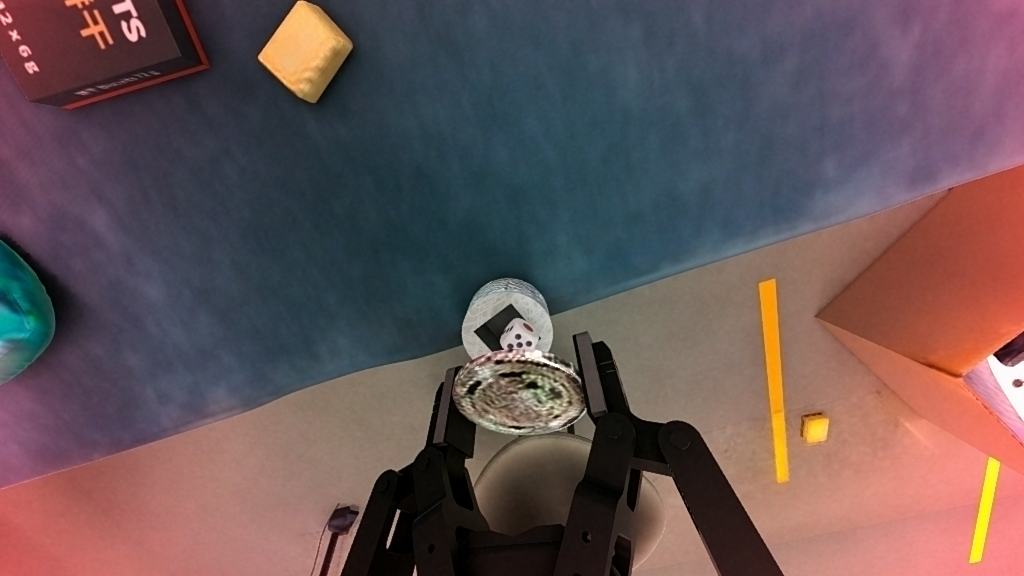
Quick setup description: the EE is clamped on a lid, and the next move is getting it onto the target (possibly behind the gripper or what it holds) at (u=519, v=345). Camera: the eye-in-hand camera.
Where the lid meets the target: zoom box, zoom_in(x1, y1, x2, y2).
zoom_in(410, 290, 620, 500)
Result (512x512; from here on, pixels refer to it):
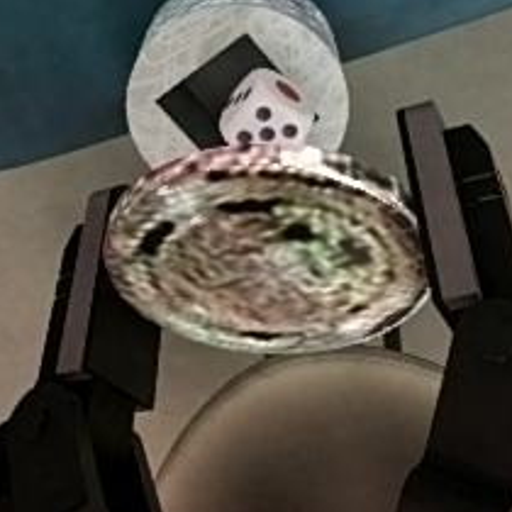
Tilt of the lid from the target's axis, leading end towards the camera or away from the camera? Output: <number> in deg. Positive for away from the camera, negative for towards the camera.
-19
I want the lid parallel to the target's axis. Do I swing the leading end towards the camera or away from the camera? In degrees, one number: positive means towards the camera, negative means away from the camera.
-19
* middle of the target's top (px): (267, 134)
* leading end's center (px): (270, 253)
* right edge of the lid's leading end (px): (436, 256)
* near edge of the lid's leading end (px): (265, 143)
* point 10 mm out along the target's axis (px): (267, 156)
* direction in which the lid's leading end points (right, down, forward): [0.04, -0.61, 0.79]
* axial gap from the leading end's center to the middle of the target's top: 43.7 mm
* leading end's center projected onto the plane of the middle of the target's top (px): (267, 135)
